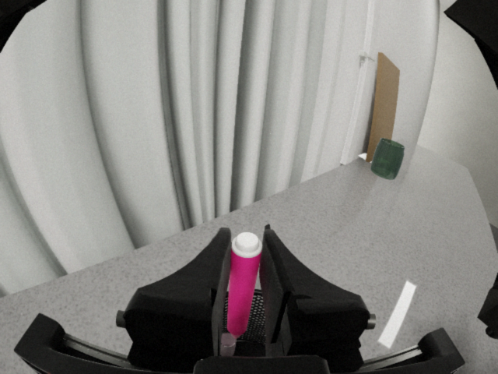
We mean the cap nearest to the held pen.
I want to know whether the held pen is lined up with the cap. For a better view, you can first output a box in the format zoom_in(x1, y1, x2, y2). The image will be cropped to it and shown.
zoom_in(170, 274, 270, 374)
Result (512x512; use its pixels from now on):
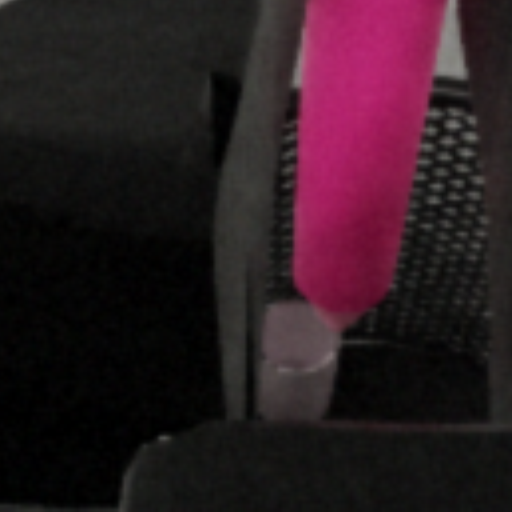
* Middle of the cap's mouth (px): [296, 335]
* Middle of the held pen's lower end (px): [336, 324]
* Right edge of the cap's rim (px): [335, 340]
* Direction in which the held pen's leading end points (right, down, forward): [-0.09, 0.87, 0.48]
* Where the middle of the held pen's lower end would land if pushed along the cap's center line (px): [330, 359]
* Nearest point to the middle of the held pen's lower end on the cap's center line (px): [299, 298]
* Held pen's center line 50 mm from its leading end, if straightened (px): [357, 186]
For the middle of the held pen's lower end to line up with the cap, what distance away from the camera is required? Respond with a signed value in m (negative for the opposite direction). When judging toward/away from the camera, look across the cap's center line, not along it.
0.004
